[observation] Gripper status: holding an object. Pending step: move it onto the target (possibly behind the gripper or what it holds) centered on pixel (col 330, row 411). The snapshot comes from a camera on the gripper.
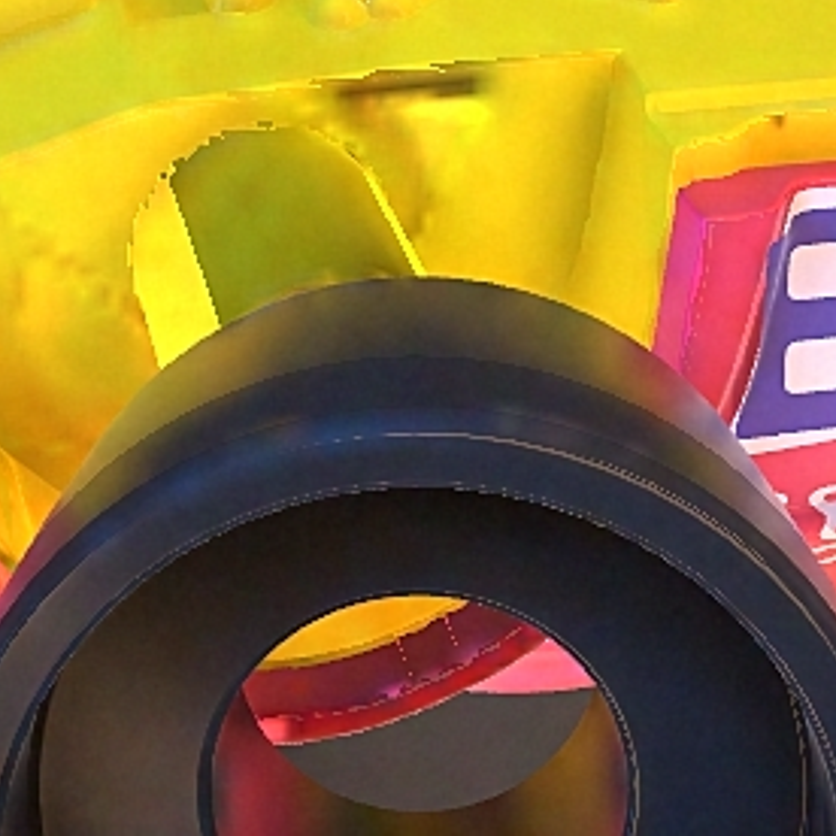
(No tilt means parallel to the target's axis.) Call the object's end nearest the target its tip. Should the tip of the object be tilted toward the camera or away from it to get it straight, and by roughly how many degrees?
Toward the camera, 15.2°
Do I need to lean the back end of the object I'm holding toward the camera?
No.
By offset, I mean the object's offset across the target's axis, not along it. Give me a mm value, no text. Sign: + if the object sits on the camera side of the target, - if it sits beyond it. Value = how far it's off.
-2.2
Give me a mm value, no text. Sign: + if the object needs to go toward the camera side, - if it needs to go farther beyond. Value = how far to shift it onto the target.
2.2
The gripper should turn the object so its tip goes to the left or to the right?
So the tip goes to the left.
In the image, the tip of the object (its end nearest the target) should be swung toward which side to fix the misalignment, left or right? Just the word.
left
